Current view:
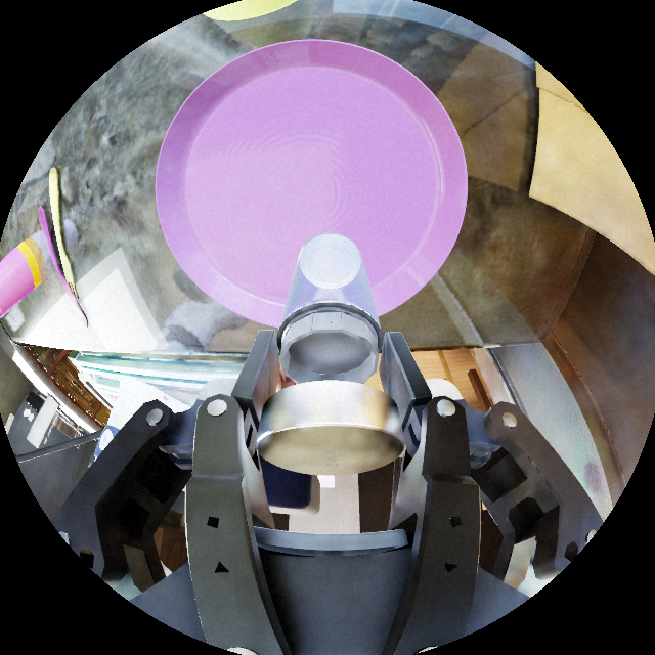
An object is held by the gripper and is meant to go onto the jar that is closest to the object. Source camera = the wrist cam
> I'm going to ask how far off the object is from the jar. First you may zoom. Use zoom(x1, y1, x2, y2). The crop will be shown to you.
zoom(230, 330, 430, 530)
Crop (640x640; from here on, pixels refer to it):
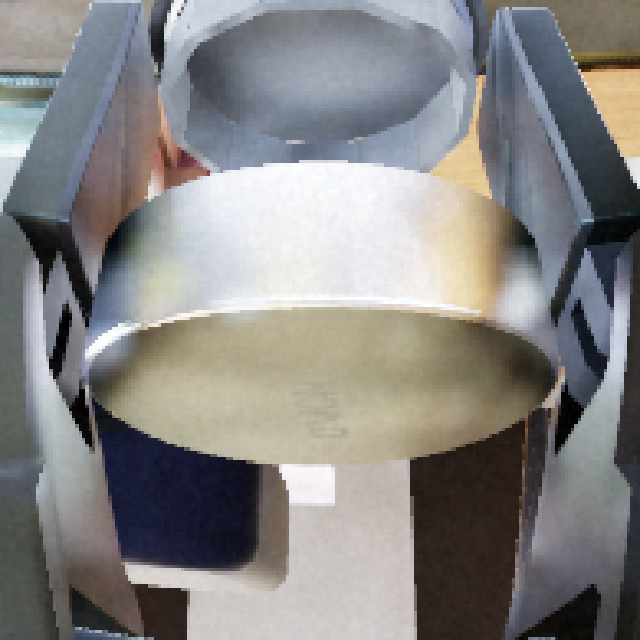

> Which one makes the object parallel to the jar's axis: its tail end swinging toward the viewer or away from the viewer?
Away

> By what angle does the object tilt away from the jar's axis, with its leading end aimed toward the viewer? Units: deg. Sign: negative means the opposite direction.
-3

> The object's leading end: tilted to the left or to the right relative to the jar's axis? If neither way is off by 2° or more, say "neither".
neither
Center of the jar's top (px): (318, 115)
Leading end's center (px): (321, 293)
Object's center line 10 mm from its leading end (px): (320, 384)
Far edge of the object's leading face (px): (320, 373)
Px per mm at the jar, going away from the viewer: 5.3
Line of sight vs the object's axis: 61°
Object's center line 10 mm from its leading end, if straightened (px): (320, 386)
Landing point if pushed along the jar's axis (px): (321, 119)
